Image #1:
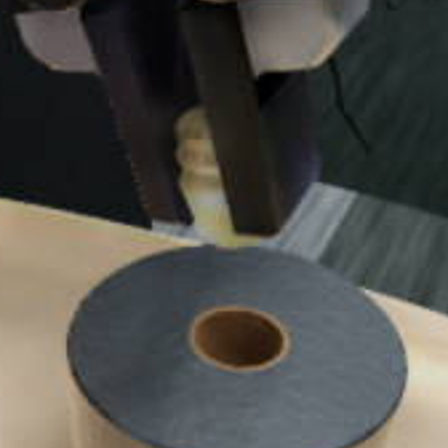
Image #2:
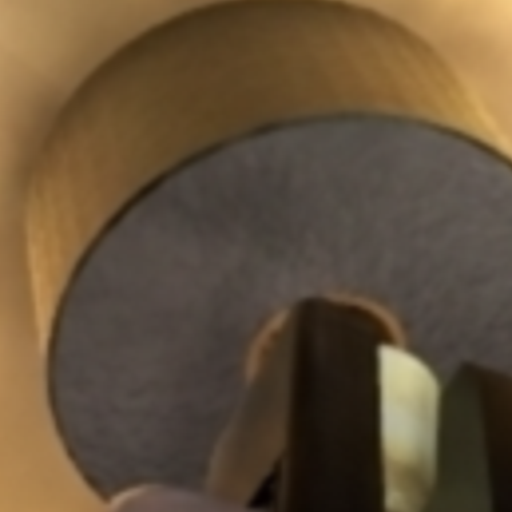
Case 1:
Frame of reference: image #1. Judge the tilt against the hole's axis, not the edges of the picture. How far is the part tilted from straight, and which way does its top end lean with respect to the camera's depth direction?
13 degrees, top end toward the camera

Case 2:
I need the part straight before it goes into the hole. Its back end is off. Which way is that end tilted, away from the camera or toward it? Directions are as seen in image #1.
Toward the camera.

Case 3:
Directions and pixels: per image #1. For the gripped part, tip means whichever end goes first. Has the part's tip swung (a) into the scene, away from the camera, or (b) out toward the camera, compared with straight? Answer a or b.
a

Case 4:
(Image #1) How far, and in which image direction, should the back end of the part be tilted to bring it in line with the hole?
18° to the right

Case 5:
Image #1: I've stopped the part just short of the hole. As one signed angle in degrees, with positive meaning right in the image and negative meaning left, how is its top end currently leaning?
-18°

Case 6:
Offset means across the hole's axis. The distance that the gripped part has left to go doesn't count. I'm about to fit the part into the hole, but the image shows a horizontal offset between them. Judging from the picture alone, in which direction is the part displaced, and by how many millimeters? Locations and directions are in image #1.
Left, 1 mm.

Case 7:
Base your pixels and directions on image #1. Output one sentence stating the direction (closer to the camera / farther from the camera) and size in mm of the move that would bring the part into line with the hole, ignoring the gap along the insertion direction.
Move it 9 mm closer to the camera.

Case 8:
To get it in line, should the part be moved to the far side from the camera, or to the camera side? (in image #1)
To the camera side, 9 mm.

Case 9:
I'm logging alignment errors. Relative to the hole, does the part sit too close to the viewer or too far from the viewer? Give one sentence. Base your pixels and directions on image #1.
It sits too far from the viewer.
